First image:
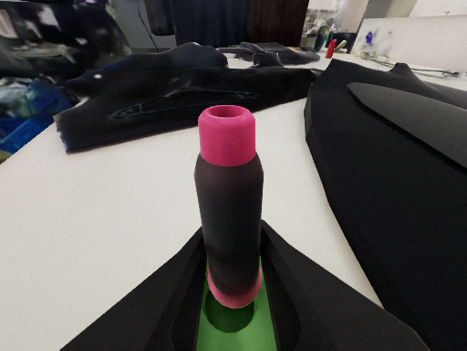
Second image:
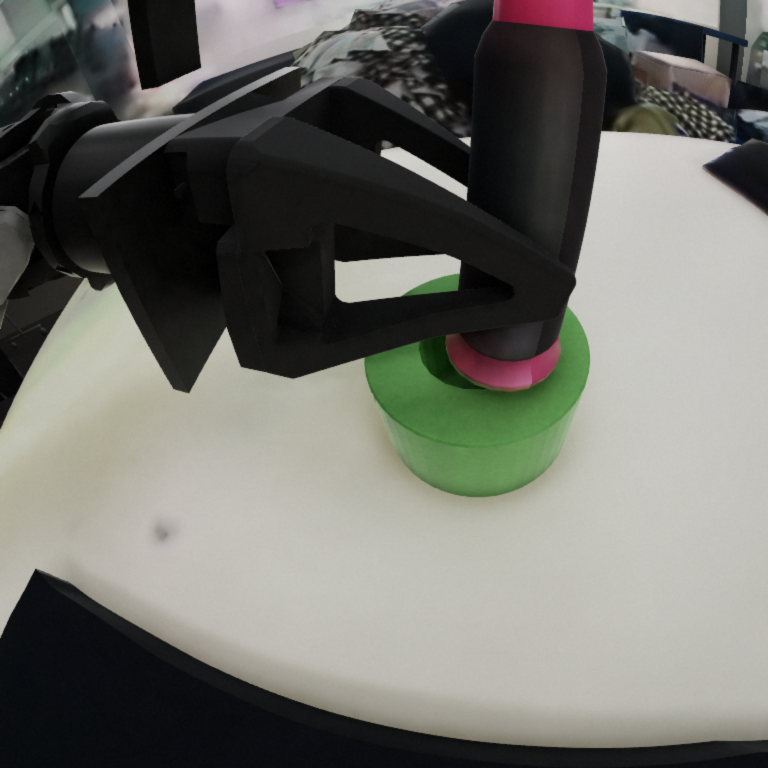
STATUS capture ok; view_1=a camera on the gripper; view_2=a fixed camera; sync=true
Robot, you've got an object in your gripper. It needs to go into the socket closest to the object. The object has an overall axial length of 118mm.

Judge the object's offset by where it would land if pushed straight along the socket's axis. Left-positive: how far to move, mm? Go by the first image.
3.5 mm
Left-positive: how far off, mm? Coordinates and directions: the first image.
-3.5 mm
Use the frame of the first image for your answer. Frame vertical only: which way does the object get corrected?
Toward the bottom
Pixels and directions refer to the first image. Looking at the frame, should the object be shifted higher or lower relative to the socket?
Lower
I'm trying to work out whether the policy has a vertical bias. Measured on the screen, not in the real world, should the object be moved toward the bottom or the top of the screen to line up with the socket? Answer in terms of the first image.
Bottom
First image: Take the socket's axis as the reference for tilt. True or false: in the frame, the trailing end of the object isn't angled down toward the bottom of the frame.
True
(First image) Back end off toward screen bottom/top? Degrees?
Toward screen top, 4.8°
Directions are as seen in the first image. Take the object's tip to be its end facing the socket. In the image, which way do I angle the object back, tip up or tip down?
Tip up
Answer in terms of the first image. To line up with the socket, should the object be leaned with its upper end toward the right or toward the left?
Its upper end should be leaned toward the right.
